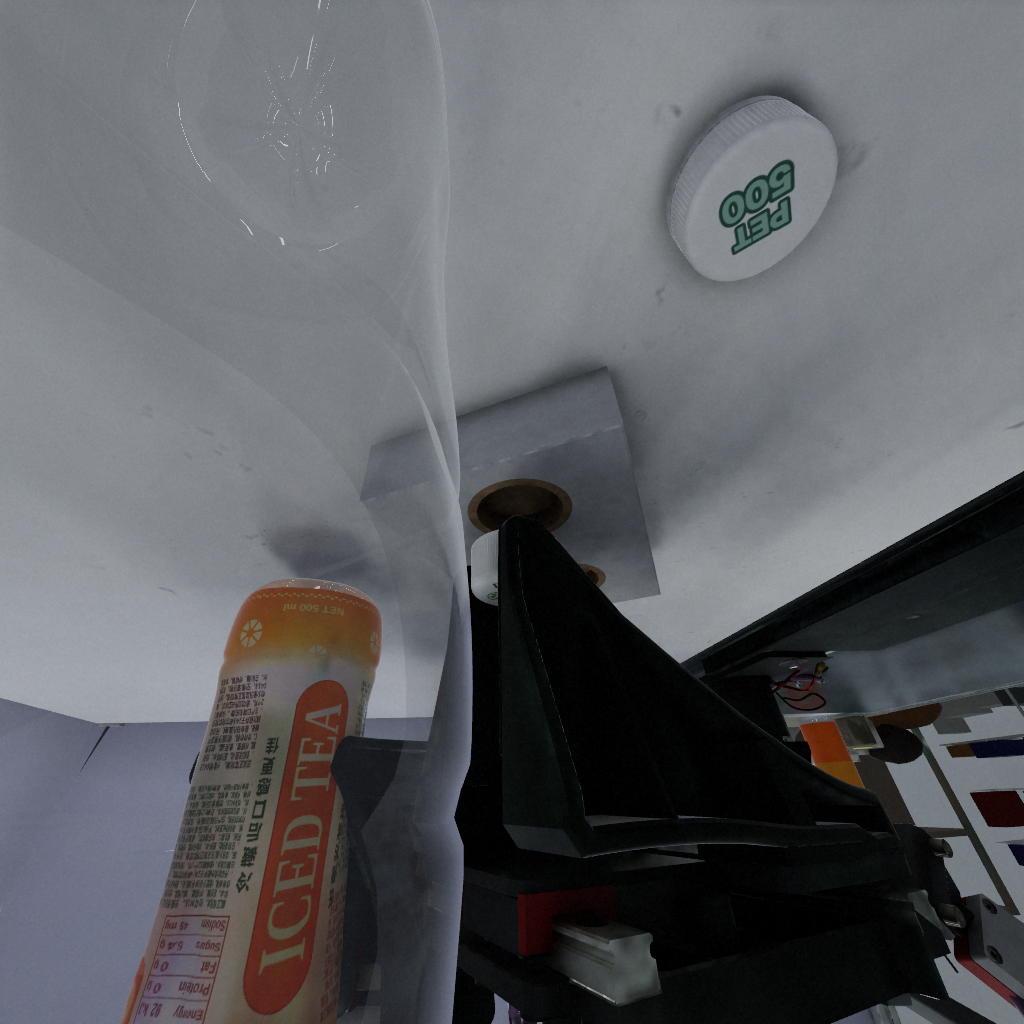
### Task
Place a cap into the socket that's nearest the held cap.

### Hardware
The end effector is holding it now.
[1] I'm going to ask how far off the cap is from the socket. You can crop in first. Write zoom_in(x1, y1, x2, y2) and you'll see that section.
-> zoom_in(430, 430, 600, 600)
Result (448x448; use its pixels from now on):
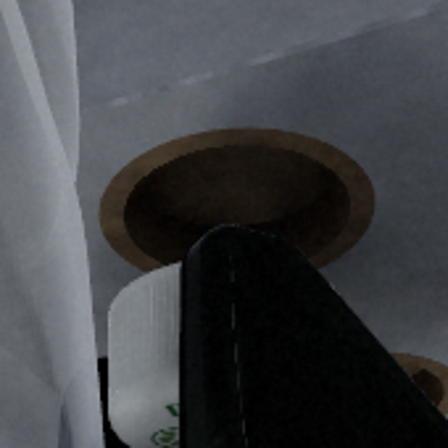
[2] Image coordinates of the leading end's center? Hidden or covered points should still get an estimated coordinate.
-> [226, 316]
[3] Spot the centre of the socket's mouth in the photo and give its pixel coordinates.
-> [237, 216]
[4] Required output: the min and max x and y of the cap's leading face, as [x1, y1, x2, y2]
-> [108, 255, 342, 367]
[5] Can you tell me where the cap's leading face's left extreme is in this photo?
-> [109, 322]
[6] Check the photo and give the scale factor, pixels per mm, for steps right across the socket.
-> 7.2
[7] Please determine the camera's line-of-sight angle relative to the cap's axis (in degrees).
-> 61.7
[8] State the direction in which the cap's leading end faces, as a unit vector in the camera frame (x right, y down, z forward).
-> [-0.03, -0.83, 0.55]
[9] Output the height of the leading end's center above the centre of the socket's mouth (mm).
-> 15.8
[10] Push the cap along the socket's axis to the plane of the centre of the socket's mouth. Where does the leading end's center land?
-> [220, 217]
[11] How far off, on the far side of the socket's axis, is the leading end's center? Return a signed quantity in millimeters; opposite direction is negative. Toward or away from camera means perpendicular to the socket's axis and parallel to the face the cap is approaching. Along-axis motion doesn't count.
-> 0.1
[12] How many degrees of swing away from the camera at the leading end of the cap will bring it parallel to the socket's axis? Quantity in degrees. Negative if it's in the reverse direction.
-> 1.5
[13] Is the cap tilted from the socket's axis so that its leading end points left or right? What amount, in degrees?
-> 0.7° right
